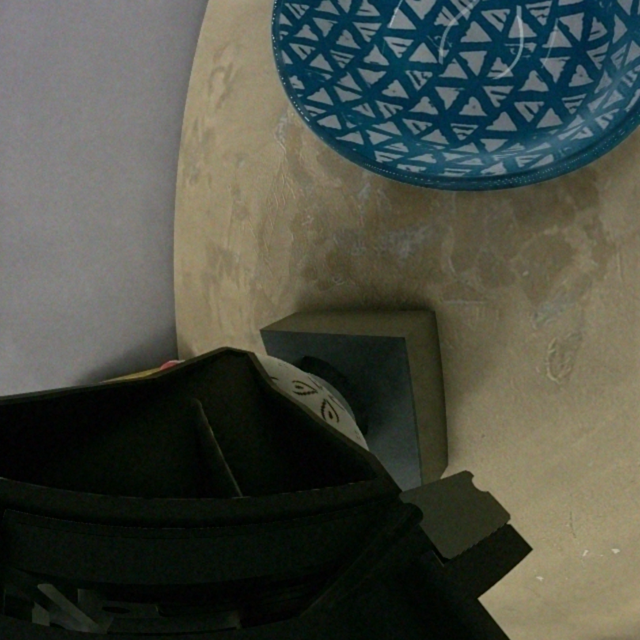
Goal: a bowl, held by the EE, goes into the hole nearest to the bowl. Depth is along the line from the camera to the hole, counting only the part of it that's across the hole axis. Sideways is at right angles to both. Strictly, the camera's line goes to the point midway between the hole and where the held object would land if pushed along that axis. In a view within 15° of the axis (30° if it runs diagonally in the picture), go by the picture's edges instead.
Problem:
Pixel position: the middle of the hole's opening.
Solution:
(324,403)
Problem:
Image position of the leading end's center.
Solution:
(317,410)
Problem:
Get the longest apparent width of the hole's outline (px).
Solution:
105 px
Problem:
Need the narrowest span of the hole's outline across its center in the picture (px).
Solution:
59 px
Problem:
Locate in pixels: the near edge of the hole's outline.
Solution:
(350,382)
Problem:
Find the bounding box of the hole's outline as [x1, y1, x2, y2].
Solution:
[287, 356, 367, 446]
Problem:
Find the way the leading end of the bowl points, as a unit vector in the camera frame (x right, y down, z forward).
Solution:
[0.59, -0.39, 0.71]
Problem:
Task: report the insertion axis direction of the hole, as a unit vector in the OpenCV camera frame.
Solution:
[0.66, -0.35, 0.66]
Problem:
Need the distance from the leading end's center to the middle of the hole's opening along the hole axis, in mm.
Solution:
10.3 mm
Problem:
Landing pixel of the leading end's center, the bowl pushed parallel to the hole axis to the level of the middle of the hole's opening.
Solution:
(330,400)
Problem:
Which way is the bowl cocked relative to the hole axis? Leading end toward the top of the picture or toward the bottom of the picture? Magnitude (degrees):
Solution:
up, 5°
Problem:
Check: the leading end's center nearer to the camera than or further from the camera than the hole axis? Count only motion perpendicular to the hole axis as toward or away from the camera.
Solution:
nearer
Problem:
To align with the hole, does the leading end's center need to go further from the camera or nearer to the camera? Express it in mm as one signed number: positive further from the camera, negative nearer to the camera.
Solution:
6.9
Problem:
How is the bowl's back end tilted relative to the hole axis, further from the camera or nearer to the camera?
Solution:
nearer
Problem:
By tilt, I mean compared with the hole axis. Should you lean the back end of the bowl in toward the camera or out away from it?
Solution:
away
